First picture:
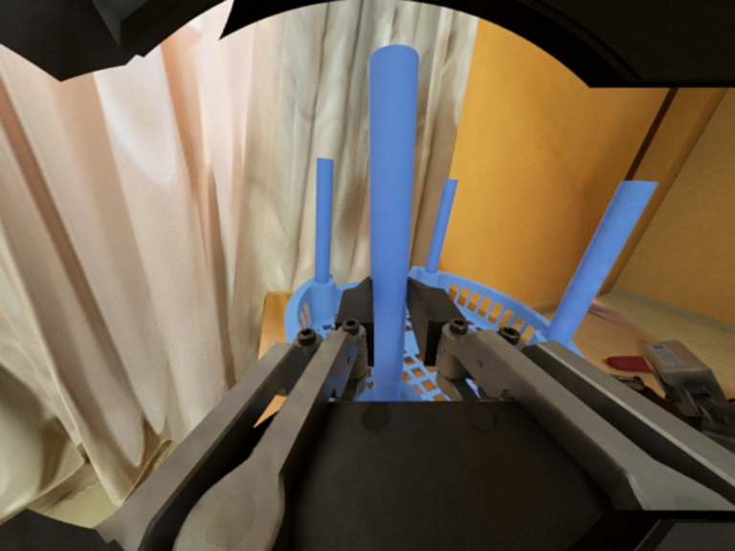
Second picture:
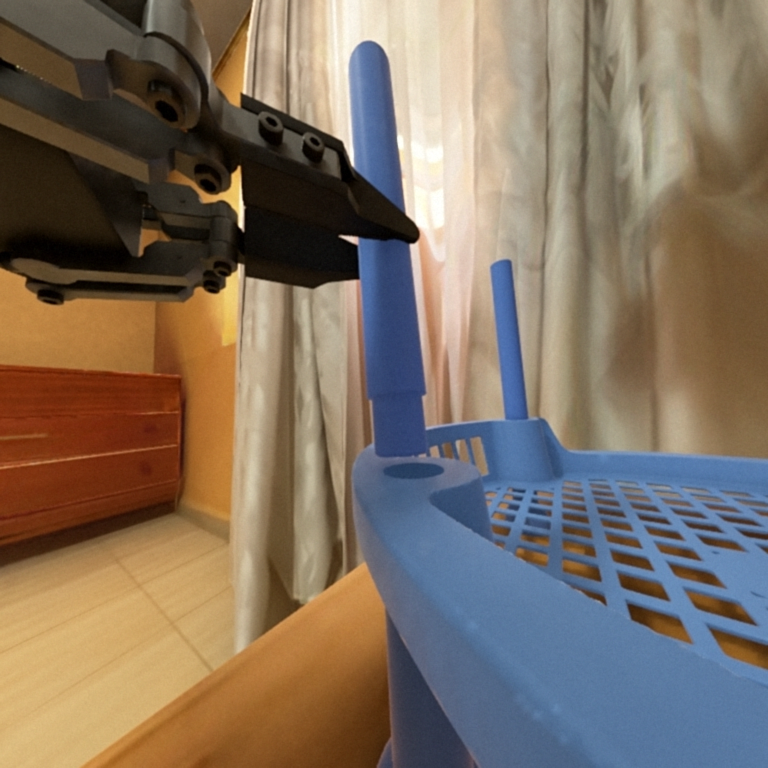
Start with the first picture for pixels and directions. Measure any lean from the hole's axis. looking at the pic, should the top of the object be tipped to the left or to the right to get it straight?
right

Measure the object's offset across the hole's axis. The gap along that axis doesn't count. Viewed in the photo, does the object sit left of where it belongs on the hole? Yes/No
Yes

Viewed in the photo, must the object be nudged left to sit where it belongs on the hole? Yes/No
No
